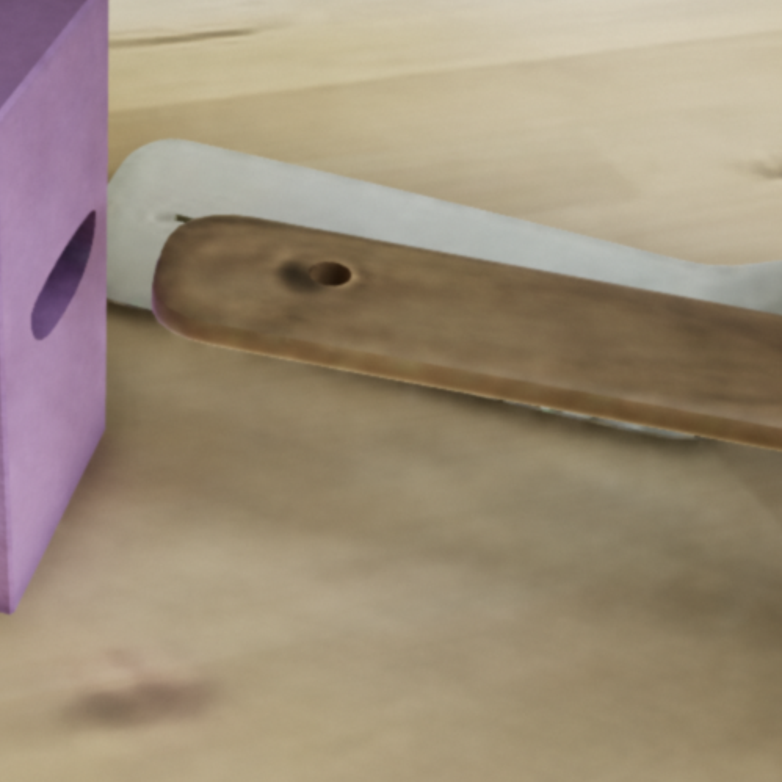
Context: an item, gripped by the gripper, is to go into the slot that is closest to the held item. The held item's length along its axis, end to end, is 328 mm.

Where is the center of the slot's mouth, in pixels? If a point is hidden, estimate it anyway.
(65,279)
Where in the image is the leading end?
(161,272)
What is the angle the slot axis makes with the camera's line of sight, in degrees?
74°
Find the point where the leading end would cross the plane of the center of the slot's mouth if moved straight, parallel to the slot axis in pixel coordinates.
(63,253)
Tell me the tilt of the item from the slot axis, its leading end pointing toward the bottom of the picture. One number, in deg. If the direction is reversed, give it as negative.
0
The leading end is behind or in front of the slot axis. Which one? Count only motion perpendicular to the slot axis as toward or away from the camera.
in front
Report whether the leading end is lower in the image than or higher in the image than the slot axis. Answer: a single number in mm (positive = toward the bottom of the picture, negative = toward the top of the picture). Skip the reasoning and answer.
-3.9
